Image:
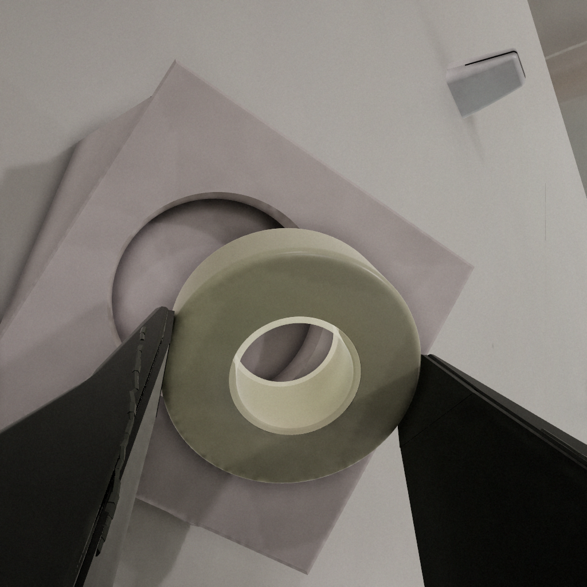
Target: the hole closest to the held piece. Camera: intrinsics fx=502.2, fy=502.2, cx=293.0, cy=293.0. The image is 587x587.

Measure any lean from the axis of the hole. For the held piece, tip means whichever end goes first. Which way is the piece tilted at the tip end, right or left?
Right
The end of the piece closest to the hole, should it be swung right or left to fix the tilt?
It should be swung left.
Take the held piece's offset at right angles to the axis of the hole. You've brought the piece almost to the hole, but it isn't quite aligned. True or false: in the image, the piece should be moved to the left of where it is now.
True
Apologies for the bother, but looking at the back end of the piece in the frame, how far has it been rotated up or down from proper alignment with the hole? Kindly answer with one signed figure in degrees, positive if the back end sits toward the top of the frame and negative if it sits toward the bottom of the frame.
-17°
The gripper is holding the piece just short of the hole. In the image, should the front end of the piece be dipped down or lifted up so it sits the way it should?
down
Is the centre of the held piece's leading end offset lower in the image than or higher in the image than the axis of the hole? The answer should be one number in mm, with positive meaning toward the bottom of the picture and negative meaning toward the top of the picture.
7
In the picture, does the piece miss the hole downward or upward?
It misses downward in the picture.
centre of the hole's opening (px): (222, 302)
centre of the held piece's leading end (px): (283, 336)
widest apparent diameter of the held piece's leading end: 224 px
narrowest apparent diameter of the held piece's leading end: 202 px
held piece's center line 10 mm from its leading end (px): (290, 358)
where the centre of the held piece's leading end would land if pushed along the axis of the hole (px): (270, 329)
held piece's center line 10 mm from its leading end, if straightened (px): (295, 343)
